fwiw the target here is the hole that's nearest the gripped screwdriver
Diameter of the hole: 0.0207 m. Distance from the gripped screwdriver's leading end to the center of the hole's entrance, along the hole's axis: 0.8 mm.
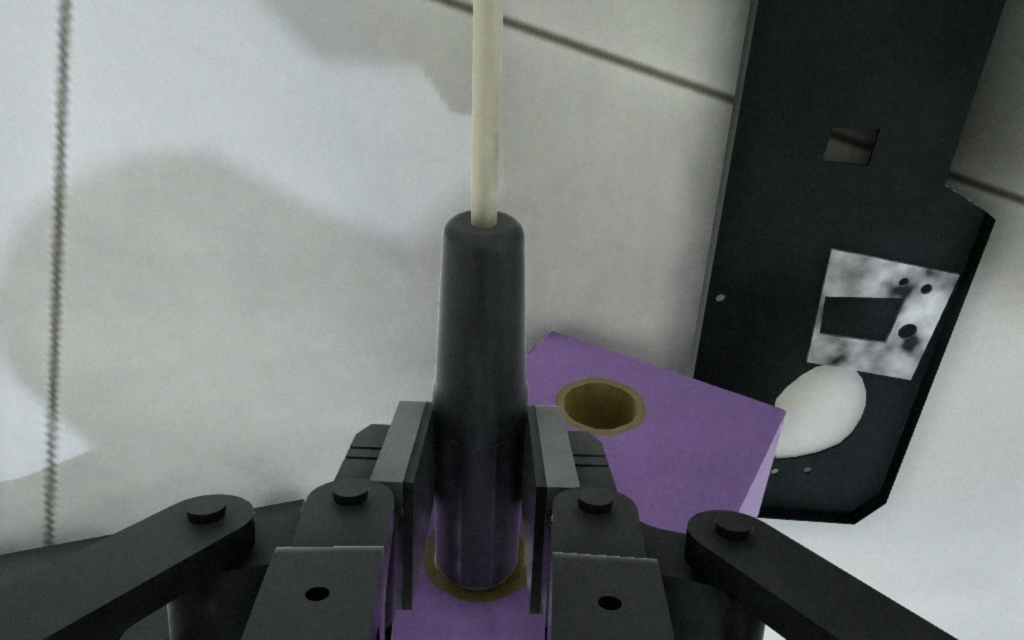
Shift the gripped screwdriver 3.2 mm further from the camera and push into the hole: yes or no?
Yes. It's already straight, so go ahead.

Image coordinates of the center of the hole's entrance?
(480, 554)

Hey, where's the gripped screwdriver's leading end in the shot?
(476, 563)

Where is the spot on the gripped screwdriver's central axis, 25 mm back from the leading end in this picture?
(478, 479)

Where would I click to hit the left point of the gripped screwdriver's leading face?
(439, 563)

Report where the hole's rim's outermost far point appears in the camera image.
(480, 519)

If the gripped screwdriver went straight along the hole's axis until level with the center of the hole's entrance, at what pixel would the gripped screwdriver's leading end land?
(476, 565)

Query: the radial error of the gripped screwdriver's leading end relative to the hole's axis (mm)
3.3
